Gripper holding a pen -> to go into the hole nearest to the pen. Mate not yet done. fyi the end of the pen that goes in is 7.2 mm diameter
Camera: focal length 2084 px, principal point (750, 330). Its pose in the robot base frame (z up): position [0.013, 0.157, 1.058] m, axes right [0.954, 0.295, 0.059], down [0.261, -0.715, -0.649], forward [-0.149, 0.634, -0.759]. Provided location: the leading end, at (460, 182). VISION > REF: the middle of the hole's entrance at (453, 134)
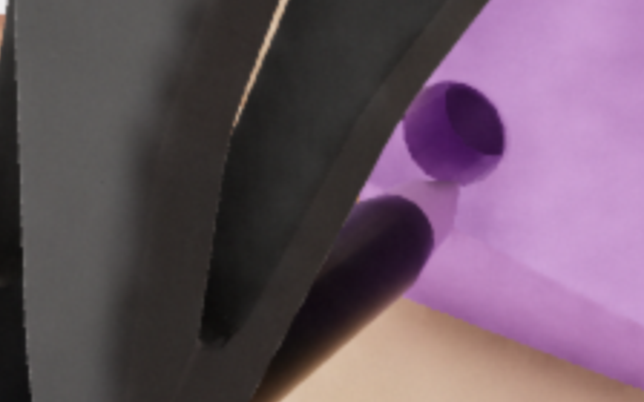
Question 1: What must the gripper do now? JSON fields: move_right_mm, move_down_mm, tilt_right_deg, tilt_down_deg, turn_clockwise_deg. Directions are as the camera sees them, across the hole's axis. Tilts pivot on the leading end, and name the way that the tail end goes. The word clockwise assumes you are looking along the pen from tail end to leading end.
{"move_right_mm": -0.5, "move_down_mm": -4.9, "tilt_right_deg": 3, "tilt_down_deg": -3, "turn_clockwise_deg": 0}
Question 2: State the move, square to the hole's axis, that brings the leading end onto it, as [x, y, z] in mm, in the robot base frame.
[-1.4, 2.2, 4.2]
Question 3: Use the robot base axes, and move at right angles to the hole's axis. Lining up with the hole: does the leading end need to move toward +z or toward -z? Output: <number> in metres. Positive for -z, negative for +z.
-0.0042
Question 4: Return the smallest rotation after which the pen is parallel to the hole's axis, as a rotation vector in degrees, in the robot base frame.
[-4, 1, 2]
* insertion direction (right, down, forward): [0.23, -0.34, 0.91]
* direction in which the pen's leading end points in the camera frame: [0.28, -0.39, 0.88]
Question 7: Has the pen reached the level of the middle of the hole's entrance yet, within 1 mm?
yes
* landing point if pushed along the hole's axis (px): (460, 181)
